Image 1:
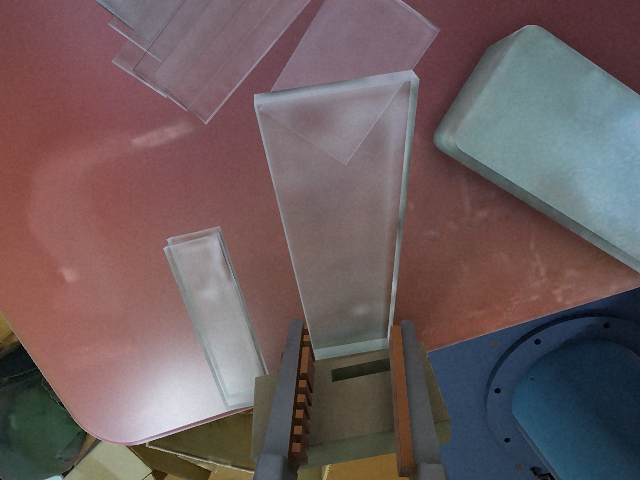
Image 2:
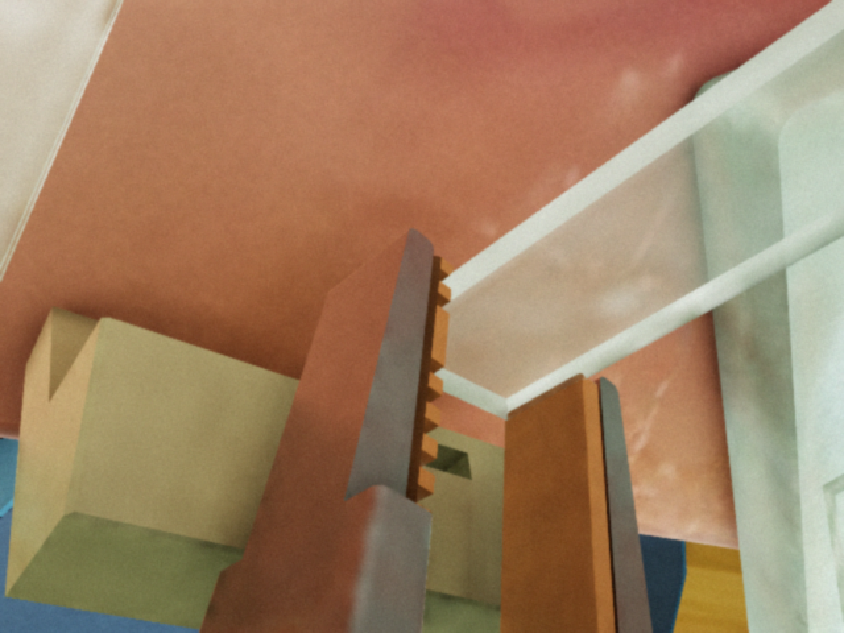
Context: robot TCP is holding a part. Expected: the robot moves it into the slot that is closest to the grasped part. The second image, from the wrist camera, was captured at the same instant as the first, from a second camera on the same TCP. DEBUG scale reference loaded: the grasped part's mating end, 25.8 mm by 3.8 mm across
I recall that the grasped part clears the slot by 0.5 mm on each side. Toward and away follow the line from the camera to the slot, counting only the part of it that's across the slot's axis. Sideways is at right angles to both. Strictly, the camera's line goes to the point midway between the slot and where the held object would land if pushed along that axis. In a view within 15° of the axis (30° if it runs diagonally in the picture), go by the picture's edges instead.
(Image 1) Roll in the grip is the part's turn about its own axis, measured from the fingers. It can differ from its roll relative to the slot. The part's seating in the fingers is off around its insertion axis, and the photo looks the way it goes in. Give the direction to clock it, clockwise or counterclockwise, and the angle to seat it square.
clockwise, 11°

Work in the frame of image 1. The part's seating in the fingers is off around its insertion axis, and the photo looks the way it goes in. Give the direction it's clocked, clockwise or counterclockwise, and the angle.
counterclockwise, 11°

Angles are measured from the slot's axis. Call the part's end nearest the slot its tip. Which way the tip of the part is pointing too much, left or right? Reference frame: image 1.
It points too much to the left.

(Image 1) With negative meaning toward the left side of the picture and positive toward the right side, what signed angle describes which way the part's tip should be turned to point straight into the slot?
+7°

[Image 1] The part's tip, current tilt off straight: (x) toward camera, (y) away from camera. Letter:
y

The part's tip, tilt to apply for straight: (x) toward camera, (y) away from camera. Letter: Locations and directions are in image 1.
x

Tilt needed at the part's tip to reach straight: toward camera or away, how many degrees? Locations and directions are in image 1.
Toward, 7°

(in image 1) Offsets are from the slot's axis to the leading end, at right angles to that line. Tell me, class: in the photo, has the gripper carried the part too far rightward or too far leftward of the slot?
It has carried it too far leftward.

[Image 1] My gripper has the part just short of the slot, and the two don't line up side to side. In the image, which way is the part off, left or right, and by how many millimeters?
Left, 2.7 mm
